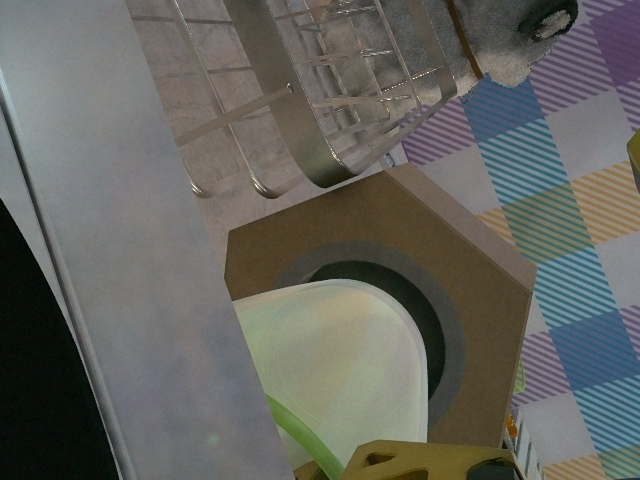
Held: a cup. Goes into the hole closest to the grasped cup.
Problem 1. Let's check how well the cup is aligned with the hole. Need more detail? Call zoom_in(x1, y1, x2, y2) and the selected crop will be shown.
zoom_in(230, 140, 550, 460)
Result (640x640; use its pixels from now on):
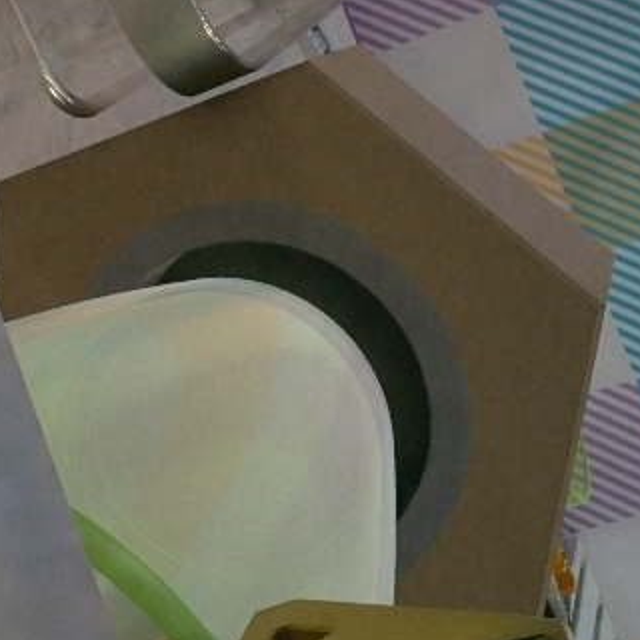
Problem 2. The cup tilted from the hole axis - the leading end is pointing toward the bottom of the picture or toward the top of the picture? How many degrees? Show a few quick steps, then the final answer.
Leading end at (230,437)
50 mm back along its center line: (148,536)
If it were straight, that would be at (129,549)
The difference has a component of 15.9 px toward the top of the picture
At about 6.51 px/mm, that's 15.9 / 6.51 = 2.4 mm
Its tail end leans asin(2.4 / 50) = 3° that way, so its leading end points toward the bottom of the picture
=> down, 3°
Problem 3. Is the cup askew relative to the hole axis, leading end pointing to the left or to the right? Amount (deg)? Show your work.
Leading end at (230,437)
50 mm back along its center line: (148,536)
If it were straight, that would be at (129,549)
The difference has a component of 18.9 px to the right
At about 6.55 px/mm, that's 18.9 / 6.55 = 2.9 mm
Its tail end leans asin(2.9 / 50) = 3° that way, so its leading end points to the left
=> left, 3°
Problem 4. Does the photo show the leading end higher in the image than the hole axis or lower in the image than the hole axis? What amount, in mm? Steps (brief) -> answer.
Leading end at (230,437), hole at (255,411)
Gap along the axis ≈ 16.5 mm
Pushed straight in, it lands at (255,409)
Its miss has a component of 2.6 px toward the top of the picture
Scale that way ≈ 5.07 px/mm
Offset = 2.6 / 5.07 = 0.5 mm
=> higher, 0.5 mm
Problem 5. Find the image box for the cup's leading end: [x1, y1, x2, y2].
[76, 276, 393, 594]
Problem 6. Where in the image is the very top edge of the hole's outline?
(257,240)
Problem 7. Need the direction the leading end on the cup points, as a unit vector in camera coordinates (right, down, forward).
[0.27, -0.12, 0.96]
